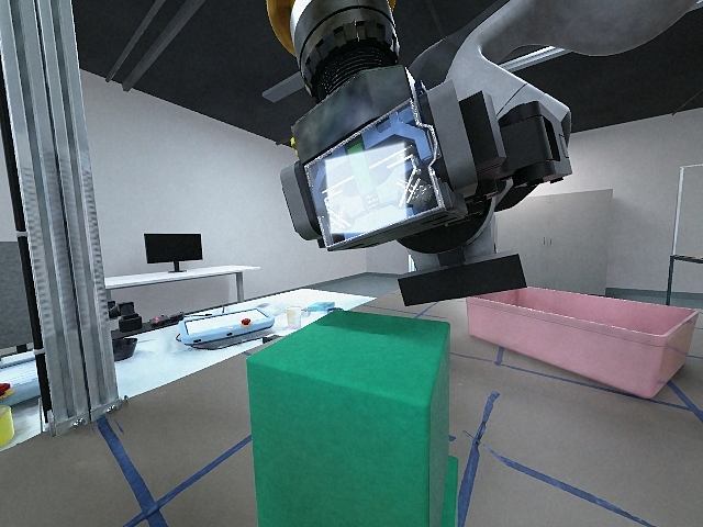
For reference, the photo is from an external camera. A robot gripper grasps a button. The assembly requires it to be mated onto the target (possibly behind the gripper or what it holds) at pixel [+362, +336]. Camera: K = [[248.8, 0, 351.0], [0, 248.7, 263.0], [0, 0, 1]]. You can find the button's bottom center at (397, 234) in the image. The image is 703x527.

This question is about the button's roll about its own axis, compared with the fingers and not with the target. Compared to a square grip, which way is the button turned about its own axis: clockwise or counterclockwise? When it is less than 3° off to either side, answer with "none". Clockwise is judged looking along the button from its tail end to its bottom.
Clockwise
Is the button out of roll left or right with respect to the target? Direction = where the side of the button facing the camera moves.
Left
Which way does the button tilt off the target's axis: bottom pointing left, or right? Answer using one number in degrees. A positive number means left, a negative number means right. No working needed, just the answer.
-14
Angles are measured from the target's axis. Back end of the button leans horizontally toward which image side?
Left
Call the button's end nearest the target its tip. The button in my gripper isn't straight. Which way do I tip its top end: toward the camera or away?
Toward the camera.
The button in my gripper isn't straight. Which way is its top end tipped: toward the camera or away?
Away from the camera.
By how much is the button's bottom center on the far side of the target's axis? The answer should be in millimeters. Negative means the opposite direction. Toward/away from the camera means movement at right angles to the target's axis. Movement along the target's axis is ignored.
-3.0
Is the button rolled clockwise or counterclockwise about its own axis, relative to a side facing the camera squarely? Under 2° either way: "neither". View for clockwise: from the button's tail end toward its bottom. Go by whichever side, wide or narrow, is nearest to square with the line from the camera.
Clockwise
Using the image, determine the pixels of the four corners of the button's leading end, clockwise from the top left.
(321, 253), (451, 208), (470, 216), (368, 248)
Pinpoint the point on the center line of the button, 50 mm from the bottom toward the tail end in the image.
(353, 68)
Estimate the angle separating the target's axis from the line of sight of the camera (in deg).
68°
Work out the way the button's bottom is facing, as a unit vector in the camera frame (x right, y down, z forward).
[0.25, 0.97, -0.04]
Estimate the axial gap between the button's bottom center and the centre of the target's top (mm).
31.2 mm
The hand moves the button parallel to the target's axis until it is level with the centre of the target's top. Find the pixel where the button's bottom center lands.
(398, 341)
